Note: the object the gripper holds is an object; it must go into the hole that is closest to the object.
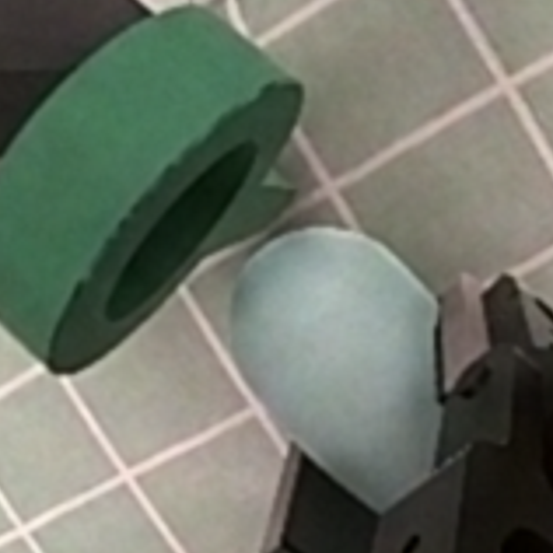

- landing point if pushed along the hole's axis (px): [209, 209]
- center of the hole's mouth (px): [182, 233]
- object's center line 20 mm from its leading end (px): [340, 345]
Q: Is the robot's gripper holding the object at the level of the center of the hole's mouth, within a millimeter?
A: no
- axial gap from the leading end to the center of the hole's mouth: 11 mm
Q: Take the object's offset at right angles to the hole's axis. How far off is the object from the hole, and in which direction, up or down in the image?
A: 6 mm up
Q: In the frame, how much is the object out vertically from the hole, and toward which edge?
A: 6 mm, toward the top edge
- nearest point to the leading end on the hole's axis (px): [234, 277]
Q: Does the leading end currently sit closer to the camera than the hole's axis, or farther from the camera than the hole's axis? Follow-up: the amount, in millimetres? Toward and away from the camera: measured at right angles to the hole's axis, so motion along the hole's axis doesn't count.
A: Can't tell exactly from this view: probably between 3 mm closer and 8 mm farther. I'd look again from closer, or from another side.
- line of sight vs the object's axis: 78 degrees
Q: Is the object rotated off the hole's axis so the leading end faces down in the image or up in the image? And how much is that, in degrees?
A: 9 degrees up
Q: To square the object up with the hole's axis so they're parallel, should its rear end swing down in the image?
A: no
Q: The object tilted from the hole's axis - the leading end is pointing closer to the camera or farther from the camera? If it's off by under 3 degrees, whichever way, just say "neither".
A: farther
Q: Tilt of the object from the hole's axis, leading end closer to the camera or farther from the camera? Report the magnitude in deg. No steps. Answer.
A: 4 degrees farther
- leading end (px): [259, 252]
